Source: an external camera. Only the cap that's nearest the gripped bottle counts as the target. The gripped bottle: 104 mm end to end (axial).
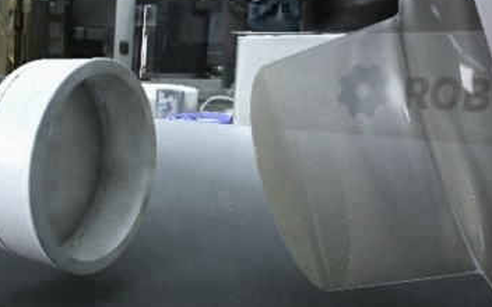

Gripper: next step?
Tilt the gripped bottle's rear end 21.0 degrees down in the image and 2.7 degrees farther from the camera, pivoting on its leading end. Shift the gripped bottle 3 mm down in the image and 1 mm closer to the camera. Then push it straight in.
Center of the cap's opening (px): (101, 167)
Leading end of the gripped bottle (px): (304, 173)
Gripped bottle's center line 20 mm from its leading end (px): (455, 135)
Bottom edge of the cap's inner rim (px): (89, 261)
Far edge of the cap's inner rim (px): (149, 172)
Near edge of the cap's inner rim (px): (40, 161)
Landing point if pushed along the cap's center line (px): (107, 150)
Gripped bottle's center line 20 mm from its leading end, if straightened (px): (461, 191)
